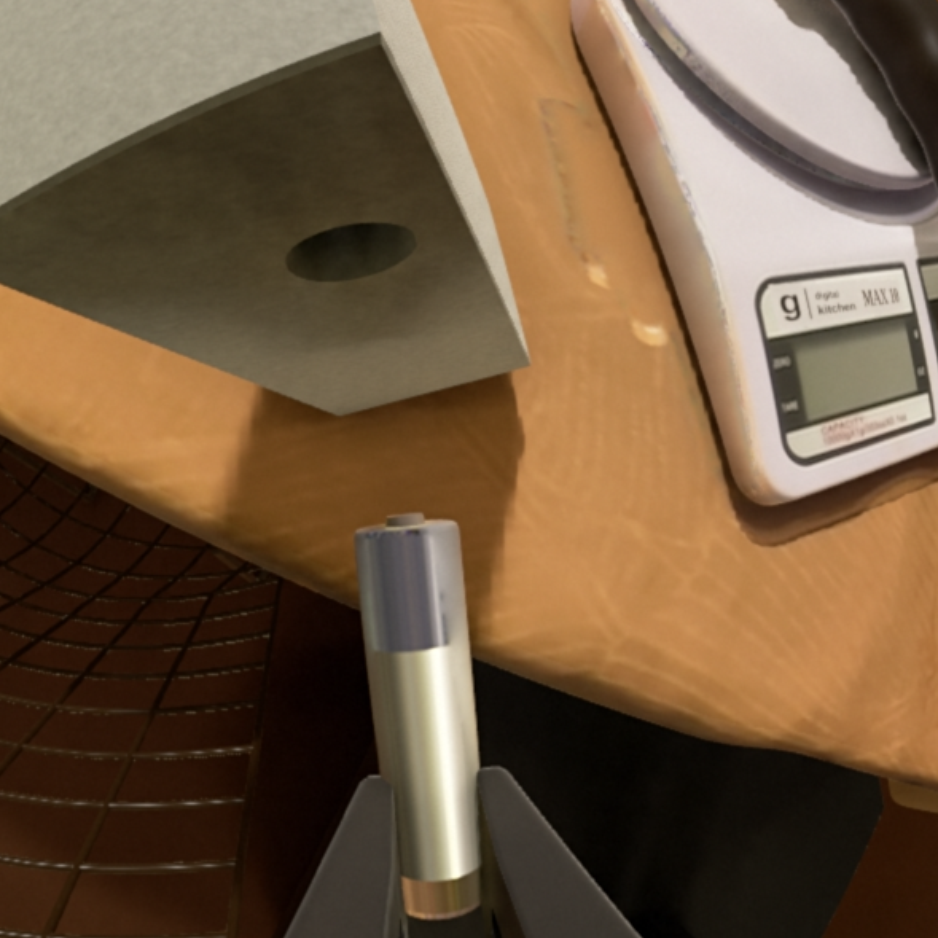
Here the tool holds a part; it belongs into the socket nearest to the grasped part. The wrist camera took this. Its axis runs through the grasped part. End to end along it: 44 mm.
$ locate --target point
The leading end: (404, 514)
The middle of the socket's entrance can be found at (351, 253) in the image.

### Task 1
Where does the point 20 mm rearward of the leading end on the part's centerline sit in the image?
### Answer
(422, 708)
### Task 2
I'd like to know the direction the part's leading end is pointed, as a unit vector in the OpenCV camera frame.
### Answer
[-0.09, -0.99, 0.06]
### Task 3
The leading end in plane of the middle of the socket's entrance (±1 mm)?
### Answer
No
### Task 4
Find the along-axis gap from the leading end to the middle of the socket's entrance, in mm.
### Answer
28
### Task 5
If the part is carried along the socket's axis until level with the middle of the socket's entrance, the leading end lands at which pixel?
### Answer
(351, 254)
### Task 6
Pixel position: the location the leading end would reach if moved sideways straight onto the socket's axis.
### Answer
(404, 514)
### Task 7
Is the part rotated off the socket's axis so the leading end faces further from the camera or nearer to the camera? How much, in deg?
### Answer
6.2° nearer
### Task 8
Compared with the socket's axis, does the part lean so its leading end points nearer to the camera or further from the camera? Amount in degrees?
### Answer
6.2° nearer
